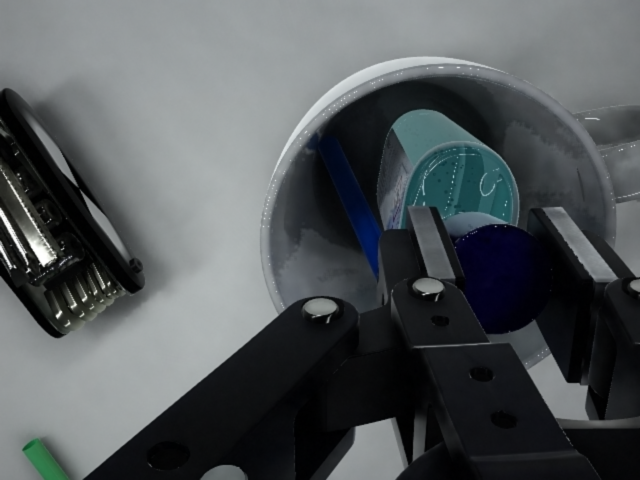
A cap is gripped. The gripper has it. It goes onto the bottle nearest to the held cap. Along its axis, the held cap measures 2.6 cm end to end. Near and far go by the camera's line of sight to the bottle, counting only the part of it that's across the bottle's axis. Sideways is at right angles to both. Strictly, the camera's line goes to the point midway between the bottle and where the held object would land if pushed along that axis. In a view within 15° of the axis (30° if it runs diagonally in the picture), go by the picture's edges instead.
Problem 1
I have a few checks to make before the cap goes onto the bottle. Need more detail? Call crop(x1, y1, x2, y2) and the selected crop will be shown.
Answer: crop(340, 160, 560, 380)
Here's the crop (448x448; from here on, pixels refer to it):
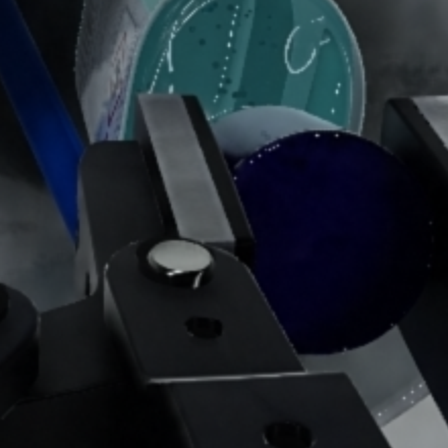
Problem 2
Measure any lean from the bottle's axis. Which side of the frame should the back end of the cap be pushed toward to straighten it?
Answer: Left
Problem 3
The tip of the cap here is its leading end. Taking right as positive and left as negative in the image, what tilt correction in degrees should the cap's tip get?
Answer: 5°
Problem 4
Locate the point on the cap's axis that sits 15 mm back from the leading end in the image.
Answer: (295, 224)
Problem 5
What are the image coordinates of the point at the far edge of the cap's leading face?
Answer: (314, 280)
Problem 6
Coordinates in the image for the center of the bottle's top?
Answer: (248, 171)
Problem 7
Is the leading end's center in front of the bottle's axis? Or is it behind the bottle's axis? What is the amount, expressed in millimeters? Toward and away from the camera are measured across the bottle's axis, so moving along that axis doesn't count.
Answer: 2.0 mm in front
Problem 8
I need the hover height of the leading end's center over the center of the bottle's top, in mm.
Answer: 17.1
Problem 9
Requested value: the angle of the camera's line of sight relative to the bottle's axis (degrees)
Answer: 20
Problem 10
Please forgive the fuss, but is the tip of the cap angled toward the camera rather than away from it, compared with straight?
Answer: No
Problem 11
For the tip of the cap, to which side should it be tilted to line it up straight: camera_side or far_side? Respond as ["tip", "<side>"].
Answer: ["tip", "camera_side"]
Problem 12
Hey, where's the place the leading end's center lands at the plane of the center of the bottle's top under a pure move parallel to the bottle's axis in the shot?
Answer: (242, 158)
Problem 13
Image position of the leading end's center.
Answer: (266, 200)
